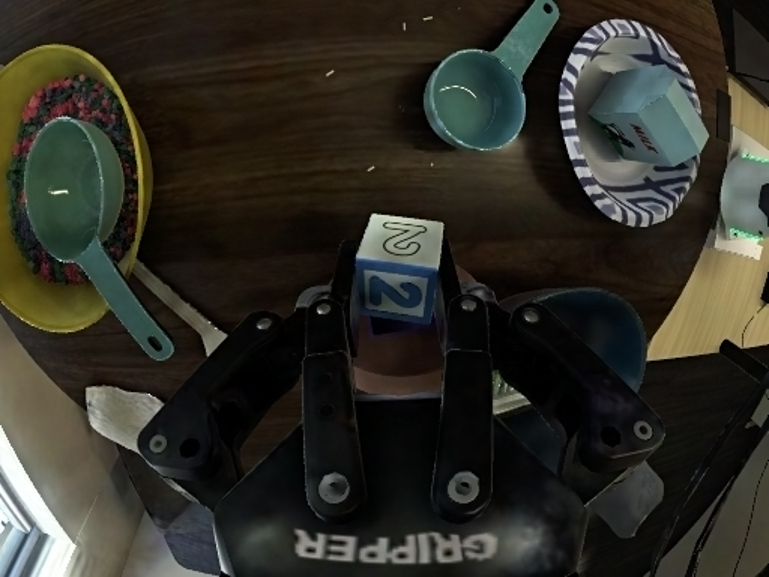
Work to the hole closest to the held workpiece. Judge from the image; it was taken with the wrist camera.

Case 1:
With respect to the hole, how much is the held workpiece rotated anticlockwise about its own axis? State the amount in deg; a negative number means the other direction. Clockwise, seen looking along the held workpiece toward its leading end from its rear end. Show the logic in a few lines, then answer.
Across its leading end, its midline runs from (365, 289) to (433, 298)
Matched to the hole, that would run from (364, 297) to (432, 290)
So it's rolled about 19° clockwise
Answer: -19
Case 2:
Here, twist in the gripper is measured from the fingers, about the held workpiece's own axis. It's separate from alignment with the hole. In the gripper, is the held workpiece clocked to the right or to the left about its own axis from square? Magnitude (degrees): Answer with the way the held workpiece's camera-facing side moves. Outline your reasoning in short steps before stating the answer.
Across its leading end, its midline runs from (365, 289) to (433, 298)
Square in the fingers, that would run from (364, 293) to (433, 294)
So it's rolled about 10° to the left
Answer: left, 10 deg
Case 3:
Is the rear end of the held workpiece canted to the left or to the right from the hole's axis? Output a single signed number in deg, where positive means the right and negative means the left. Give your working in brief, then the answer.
Leading end at (399, 293)
30 mm back along its center line: (402, 238)
If it were straight, that would be at (396, 237)
The difference has a component of 5.6 px to the right
At about 2.62 px/mm, that's 5.6 / 2.62 = 2.1 mm
Its rear end leans asin(2.1 / 30) = 4° that way, so its leading end points to the left
Answer: 4
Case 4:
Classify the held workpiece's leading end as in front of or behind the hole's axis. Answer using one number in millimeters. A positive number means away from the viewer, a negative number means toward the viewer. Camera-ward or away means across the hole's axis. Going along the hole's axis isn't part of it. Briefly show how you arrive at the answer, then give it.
Leading end at (399, 293), hole at (402, 303)
Gap along the axis ≈ 12.0 mm
Pushed straight in, it lands at (400, 312)
Its miss has a component of 8.7 px toward the viewer
Scale that way ≈ 1.56 px/mm
Offset = 8.7 / 1.56 = 5.6 mm
Answer: -5.6
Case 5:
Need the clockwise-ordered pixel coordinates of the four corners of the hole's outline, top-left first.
(364, 285), (427, 276), (444, 324), (373, 335)
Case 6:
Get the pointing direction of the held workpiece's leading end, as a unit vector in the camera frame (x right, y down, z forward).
[-0.01, 0.71, 0.70]
